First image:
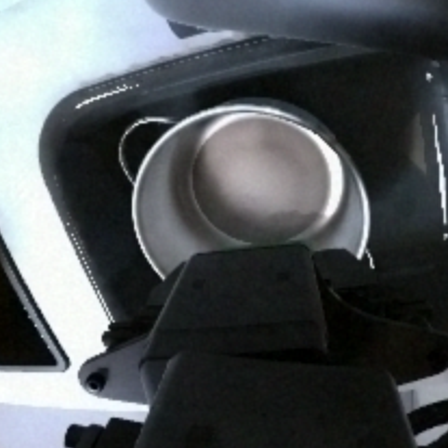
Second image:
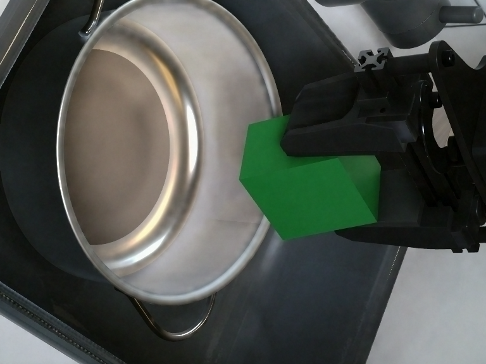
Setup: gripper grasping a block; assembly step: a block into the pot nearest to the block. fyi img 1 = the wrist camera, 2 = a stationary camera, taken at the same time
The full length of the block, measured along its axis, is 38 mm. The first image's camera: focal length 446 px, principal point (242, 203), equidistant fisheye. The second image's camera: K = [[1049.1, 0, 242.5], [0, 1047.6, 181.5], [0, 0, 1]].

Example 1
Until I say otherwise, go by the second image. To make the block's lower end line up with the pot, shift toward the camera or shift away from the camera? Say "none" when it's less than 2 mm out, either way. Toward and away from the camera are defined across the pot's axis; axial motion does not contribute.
Toward
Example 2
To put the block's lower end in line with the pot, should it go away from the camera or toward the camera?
Toward
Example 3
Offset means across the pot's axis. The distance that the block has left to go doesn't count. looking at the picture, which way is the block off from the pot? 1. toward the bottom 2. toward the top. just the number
1
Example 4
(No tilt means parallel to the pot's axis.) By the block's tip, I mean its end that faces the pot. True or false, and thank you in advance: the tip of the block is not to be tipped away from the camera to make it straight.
False
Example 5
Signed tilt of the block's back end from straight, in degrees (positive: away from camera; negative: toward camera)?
+17°
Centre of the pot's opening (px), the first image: (247, 225)
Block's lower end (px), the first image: (269, 273)
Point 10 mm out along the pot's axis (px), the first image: (245, 235)
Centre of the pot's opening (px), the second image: (183, 148)
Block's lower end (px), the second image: (265, 182)
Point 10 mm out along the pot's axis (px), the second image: (201, 149)
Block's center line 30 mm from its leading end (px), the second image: (340, 166)
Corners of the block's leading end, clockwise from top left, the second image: (248, 124), (290, 185), (282, 240), (238, 179)
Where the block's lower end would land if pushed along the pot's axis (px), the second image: (196, 179)
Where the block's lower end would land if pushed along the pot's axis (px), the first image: (275, 232)
